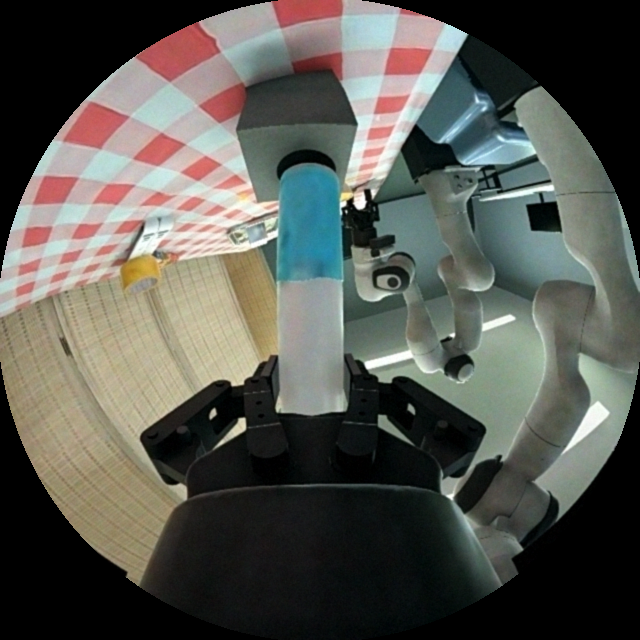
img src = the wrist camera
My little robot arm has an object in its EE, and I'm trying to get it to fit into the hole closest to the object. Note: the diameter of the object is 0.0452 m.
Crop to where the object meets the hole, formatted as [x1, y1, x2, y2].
[130, 110, 450, 430]
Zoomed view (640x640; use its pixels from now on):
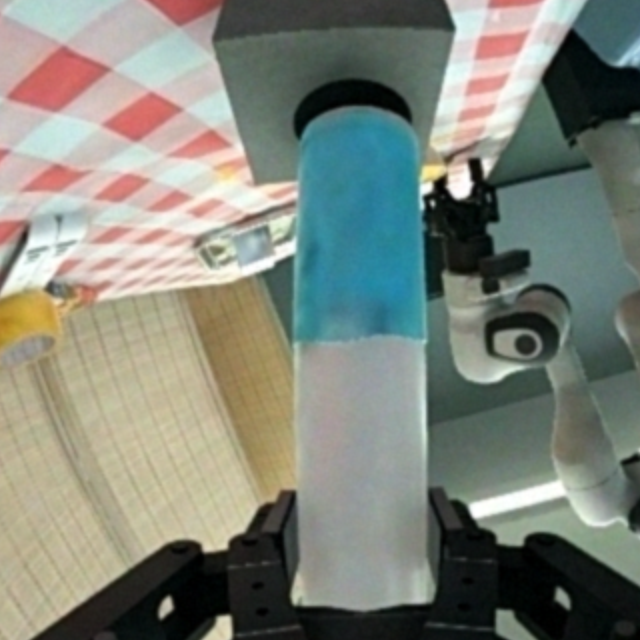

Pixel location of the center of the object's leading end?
(358, 136)

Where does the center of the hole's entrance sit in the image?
(352, 122)

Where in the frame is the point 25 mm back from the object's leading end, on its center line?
(358, 188)

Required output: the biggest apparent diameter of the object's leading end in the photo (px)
110

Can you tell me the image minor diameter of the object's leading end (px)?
61

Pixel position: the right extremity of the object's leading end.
(413, 136)

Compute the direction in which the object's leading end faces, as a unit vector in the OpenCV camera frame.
[-0.02, -1.00, 0.00]

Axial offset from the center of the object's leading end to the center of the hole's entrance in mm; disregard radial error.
3.5 mm

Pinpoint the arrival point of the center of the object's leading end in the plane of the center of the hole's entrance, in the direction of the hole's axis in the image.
(358, 130)

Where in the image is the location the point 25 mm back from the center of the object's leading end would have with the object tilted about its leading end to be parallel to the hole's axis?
(362, 184)

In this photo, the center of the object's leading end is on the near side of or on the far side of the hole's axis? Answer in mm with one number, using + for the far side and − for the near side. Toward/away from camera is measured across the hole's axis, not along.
5.1

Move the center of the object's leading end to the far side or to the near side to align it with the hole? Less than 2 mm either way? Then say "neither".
Near side

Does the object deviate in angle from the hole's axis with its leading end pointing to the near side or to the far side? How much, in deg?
7° to the near side

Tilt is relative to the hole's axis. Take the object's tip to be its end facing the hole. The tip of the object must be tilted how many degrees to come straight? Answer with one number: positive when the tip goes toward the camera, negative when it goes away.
-7°

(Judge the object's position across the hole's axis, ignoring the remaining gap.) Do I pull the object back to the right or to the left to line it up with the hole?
left

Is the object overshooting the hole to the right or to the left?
right

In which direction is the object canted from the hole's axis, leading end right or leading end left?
Right

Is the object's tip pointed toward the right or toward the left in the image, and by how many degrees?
Toward the right, 3°
